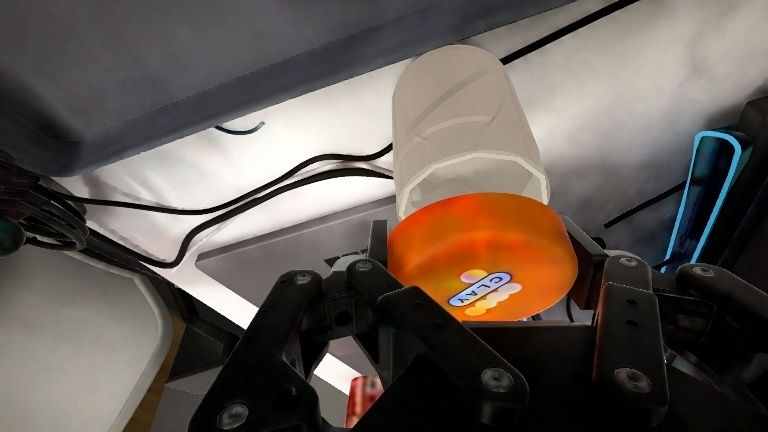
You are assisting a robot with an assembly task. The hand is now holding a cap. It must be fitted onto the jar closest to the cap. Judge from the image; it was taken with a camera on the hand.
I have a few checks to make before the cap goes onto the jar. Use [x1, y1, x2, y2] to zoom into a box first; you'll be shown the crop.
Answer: [330, 150, 590, 410]
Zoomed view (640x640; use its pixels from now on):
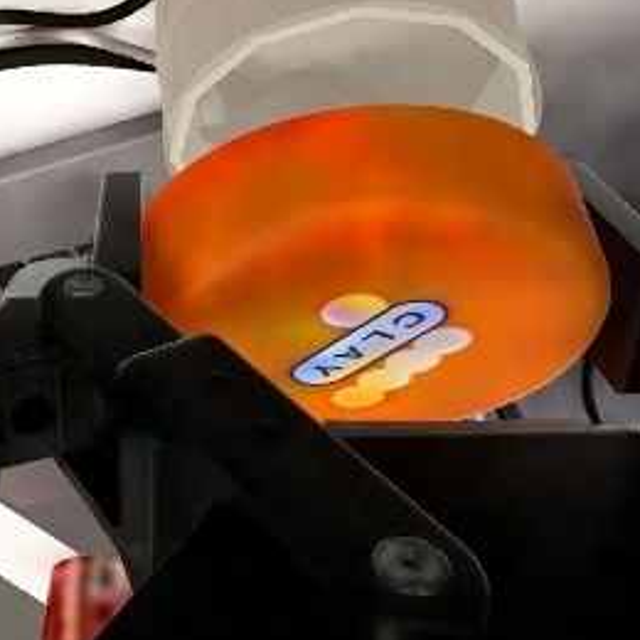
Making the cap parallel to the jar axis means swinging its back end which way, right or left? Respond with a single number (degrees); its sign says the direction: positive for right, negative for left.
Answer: 0
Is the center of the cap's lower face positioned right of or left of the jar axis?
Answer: left
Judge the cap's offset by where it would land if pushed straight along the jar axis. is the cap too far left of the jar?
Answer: yes
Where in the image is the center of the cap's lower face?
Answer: (348, 248)
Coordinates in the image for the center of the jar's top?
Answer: (348, 143)
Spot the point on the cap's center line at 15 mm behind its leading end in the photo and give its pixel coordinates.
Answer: (363, 328)
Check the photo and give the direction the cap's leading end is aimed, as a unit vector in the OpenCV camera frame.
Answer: [-0.01, -0.78, 0.63]
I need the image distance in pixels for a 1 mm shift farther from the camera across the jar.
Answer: 3.5
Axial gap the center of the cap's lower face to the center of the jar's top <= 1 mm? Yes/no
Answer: no
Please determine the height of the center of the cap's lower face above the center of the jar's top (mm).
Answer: 22.1 mm
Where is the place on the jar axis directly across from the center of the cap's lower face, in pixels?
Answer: (369, 244)
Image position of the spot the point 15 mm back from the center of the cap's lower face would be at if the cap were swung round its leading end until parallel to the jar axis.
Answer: (363, 328)
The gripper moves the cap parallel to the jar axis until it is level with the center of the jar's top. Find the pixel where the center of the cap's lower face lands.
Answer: (330, 147)
